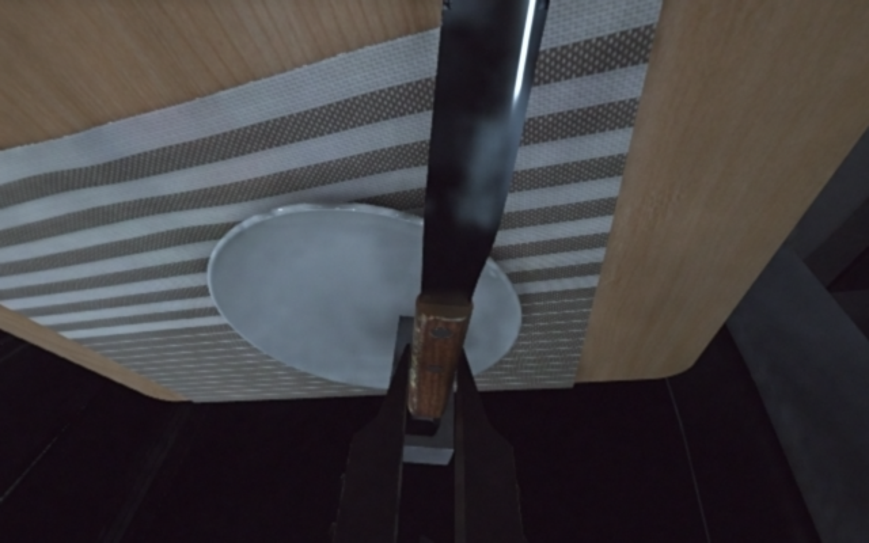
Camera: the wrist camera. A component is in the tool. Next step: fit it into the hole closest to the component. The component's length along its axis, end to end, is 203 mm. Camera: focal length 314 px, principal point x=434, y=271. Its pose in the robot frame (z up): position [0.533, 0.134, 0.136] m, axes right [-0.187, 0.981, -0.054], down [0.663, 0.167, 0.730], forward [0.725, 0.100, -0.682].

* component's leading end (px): x=427, y=405
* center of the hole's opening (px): x=418, y=418
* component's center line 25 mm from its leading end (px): x=430, y=389
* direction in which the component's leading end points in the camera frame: [-0.07, 0.62, 0.78]
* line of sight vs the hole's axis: 17.7°
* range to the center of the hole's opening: 19.6 cm
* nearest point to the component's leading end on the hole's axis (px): x=420, y=403
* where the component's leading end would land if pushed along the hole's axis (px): x=424, y=420
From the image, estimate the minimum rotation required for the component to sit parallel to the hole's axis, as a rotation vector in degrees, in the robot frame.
[1, -5, 0]
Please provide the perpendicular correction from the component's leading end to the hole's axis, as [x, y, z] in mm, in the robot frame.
[0.4, -3.3, -0.5]
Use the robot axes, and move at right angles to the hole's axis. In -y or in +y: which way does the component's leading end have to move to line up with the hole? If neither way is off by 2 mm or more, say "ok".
-y
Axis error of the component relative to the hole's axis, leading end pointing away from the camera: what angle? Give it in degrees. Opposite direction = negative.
4.6
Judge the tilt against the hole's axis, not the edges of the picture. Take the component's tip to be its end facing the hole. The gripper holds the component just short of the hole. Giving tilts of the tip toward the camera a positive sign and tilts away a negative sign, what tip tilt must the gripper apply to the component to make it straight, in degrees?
+4.6°
